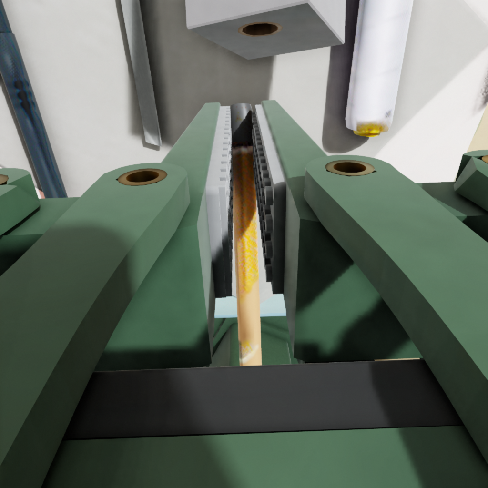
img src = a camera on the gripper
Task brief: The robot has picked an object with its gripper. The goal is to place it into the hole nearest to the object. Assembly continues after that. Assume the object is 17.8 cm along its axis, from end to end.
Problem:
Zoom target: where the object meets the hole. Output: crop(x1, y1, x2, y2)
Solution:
crop(110, 0, 380, 270)
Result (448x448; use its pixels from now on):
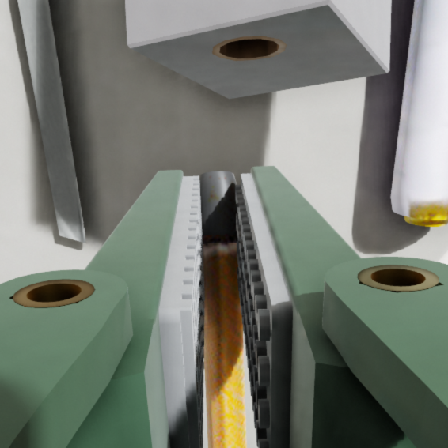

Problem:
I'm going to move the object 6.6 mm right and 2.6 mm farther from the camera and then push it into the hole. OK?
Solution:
Yes. It's already straight, so go ahead.

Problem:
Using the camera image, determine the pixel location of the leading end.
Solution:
x=216, y=173

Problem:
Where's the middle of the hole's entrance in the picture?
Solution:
x=249, y=49

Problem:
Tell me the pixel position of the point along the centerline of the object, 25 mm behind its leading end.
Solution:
x=221, y=305

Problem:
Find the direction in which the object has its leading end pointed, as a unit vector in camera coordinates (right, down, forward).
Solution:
[-0.04, -0.98, -0.19]

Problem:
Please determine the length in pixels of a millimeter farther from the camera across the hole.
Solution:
1.8

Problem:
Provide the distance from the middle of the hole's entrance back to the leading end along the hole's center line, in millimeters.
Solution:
22.4

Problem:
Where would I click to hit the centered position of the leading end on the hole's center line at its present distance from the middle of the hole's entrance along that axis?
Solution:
x=251, y=174

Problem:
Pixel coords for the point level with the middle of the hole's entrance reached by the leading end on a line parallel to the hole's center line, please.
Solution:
x=213, y=45
